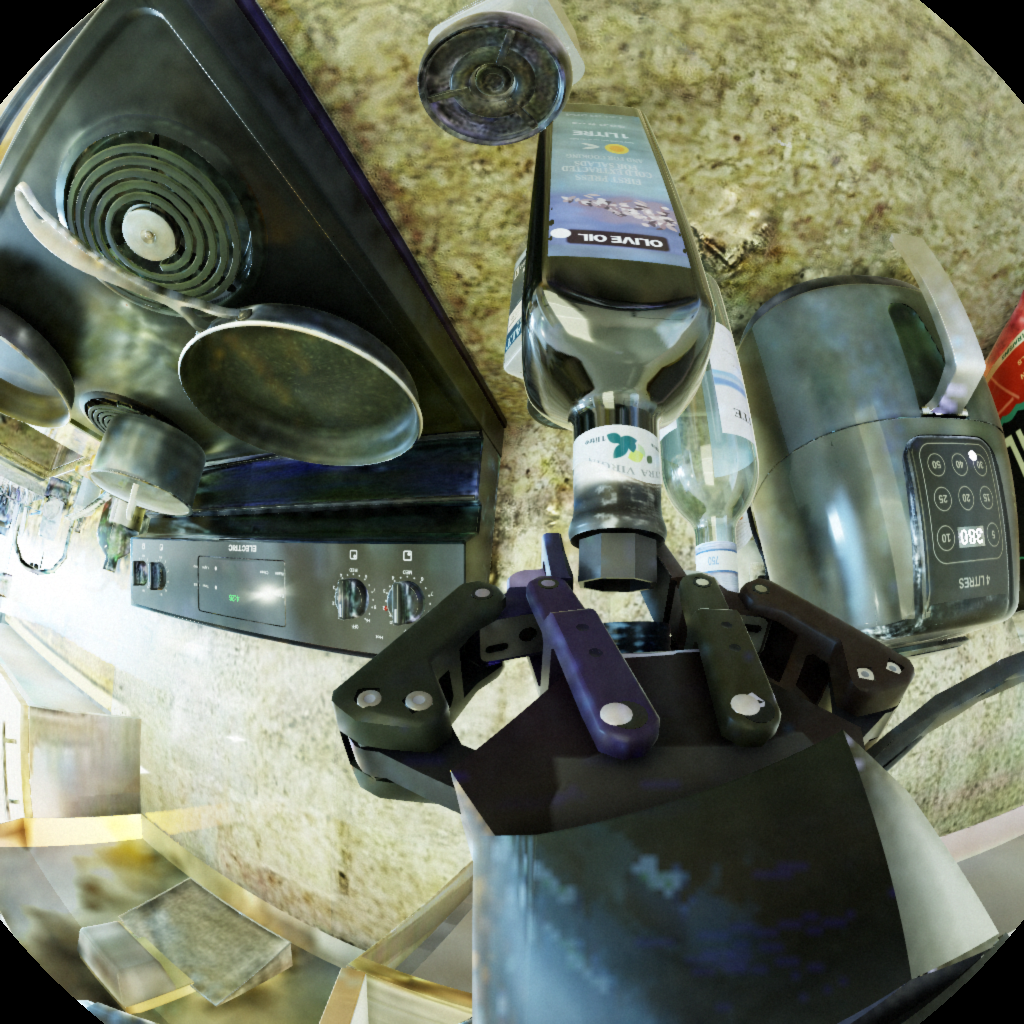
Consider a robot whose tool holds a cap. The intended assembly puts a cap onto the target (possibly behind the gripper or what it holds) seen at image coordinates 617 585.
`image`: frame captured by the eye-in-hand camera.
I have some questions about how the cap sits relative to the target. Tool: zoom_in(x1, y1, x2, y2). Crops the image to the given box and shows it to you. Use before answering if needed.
zoom_in(550, 480, 730, 660)
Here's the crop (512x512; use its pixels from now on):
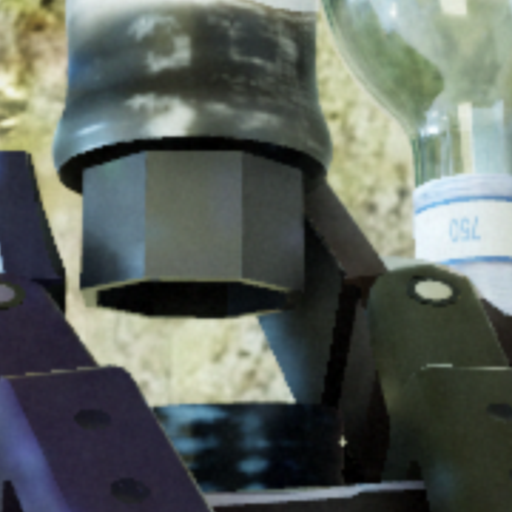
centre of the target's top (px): (190, 300)
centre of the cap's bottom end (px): (193, 421)
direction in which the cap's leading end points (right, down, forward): [0.02, -0.93, 0.36]
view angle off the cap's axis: 84°
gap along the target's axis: 14 mm
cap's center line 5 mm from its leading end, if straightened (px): (192, 466)
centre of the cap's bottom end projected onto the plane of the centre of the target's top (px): (197, 291)

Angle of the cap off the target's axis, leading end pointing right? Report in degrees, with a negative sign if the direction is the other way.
-3

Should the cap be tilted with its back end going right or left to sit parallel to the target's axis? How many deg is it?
3° left

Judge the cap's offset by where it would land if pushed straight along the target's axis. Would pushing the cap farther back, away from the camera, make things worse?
No

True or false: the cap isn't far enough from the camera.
True
